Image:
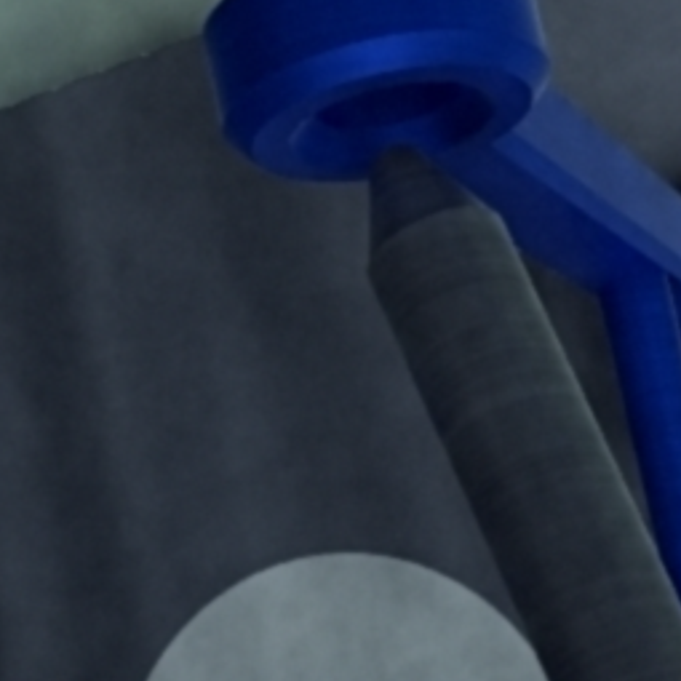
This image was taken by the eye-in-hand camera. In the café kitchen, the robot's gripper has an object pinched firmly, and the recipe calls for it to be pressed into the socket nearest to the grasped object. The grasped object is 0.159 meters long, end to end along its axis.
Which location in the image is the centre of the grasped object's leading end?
(392, 156)
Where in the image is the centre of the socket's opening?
(393, 126)
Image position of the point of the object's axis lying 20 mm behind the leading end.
(485, 360)
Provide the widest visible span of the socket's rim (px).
196 px
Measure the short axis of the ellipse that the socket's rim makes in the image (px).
71 px
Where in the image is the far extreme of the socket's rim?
(400, 160)
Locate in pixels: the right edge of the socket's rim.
(490, 105)
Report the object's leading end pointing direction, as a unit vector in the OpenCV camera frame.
[-0.40, -0.89, 0.23]
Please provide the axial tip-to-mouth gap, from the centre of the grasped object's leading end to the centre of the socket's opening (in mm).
3.0 mm
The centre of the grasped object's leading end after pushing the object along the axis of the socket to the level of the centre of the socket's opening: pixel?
(384, 121)
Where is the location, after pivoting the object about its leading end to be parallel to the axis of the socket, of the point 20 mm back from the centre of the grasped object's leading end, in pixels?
(444, 387)
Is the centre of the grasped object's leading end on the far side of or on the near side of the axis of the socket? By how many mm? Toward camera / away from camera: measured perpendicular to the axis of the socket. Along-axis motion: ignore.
Near side, 1.6 mm
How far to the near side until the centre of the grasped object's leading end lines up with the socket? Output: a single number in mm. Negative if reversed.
-1.6
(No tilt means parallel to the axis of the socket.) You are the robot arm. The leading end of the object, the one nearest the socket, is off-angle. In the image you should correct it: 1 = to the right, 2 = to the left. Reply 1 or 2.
1
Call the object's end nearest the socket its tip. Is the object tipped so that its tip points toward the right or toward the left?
Its tip points toward the left.
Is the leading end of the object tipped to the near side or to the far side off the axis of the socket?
Far side
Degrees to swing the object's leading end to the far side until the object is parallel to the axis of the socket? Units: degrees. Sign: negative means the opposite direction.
-10
